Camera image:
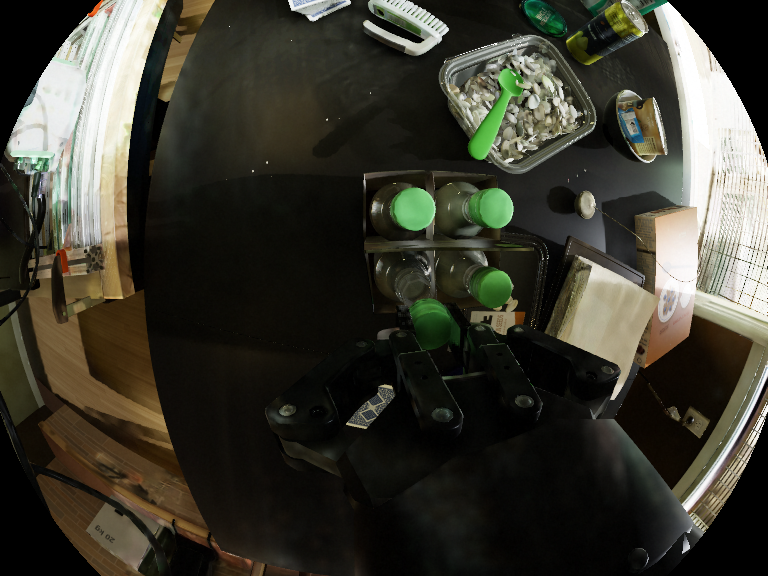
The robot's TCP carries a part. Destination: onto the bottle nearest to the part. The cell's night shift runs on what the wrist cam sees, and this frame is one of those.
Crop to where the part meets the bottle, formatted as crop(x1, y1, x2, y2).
crop(370, 260, 470, 360)
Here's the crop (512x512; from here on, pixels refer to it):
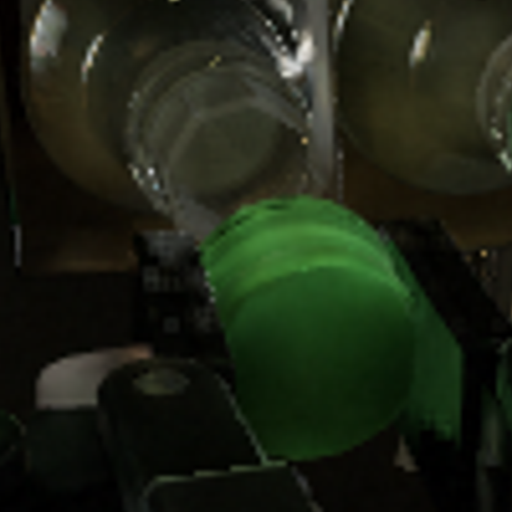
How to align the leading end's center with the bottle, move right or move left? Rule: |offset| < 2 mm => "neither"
Left
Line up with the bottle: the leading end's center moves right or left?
Left
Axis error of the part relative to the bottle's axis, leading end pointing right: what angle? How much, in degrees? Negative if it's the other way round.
+0.3
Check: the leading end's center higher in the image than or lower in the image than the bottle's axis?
Lower
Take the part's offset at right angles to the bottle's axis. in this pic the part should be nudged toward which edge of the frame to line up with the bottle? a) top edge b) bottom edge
a
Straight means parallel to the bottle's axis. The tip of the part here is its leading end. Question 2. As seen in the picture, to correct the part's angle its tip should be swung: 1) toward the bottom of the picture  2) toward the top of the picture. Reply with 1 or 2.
1
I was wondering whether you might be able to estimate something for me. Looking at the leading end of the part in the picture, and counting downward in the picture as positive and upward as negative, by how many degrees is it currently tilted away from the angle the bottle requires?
-9.1°
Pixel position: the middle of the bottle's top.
[245, 177]
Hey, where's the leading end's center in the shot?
[286, 290]
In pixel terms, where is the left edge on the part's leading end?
[181, 293]
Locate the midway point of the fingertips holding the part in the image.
[279, 296]
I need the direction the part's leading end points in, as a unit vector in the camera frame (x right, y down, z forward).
[-0.05, -0.39, 0.92]
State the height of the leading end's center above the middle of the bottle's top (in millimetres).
5.6
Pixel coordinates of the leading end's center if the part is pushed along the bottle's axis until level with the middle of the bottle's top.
[277, 274]
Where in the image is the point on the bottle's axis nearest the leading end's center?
[253, 190]
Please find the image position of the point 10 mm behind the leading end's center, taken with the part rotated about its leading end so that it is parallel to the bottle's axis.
[304, 320]
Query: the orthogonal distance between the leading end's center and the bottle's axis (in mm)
13.1
